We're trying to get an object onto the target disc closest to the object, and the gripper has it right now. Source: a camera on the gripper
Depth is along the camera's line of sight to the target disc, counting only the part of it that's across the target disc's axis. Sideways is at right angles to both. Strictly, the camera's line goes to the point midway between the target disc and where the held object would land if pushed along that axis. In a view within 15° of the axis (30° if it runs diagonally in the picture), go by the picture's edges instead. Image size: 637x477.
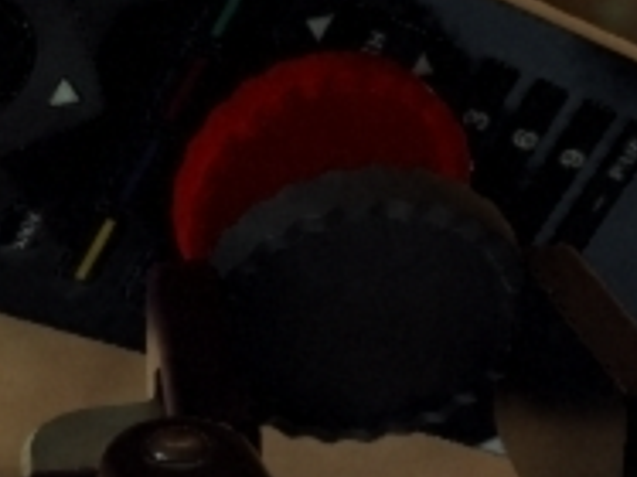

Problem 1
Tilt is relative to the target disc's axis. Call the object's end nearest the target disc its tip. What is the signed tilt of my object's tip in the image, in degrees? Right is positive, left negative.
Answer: 16°

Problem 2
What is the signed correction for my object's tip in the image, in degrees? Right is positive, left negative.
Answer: -16°

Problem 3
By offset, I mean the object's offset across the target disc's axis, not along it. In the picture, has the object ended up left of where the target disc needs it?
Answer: Yes

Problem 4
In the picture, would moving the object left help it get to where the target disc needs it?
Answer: No
